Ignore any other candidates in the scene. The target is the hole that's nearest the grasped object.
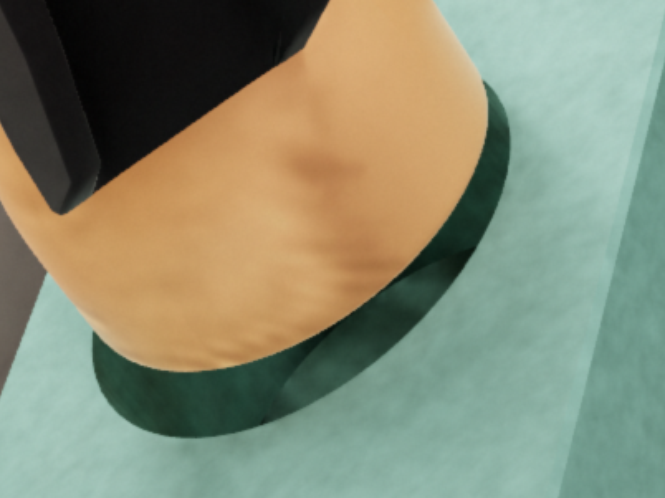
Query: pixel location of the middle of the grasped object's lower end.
(283, 202)
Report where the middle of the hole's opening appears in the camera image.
(295, 244)
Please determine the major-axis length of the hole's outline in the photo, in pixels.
495
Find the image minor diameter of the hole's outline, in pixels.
267
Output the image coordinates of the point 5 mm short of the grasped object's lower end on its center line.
(252, 159)
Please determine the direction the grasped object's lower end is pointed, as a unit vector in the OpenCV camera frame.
[0.51, 0.71, 0.48]
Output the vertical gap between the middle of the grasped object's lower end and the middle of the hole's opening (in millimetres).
4.8
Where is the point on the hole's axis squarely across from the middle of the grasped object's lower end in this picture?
(263, 204)
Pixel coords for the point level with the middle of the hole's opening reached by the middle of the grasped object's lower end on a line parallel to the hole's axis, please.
(315, 241)
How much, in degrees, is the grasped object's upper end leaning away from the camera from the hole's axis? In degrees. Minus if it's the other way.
-1
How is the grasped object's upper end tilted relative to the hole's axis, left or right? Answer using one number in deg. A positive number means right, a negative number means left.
4
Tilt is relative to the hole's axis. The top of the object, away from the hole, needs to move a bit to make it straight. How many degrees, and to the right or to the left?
4° to the left
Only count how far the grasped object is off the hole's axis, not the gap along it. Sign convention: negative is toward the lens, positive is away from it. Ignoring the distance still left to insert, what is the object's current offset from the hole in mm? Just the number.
-1.6
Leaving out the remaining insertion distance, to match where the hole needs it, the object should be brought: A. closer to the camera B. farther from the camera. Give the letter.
B
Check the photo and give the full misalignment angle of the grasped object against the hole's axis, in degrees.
4
